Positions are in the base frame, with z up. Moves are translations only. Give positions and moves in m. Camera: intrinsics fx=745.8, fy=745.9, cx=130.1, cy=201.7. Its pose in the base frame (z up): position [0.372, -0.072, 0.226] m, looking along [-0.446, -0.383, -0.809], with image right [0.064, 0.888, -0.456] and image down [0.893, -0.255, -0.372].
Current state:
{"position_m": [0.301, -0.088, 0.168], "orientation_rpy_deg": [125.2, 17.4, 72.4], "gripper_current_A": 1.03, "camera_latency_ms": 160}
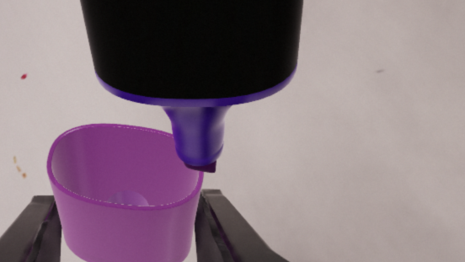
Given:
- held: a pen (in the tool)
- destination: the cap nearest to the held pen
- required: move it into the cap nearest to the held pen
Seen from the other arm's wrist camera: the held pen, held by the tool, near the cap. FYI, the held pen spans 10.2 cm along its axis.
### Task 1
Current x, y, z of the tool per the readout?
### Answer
[0.301, -0.088, 0.168]
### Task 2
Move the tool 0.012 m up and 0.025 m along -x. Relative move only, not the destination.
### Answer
[-0.025, 0.000, 0.012]
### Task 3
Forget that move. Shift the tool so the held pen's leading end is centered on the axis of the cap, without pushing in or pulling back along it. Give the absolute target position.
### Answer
[0.298, -0.099, 0.174]
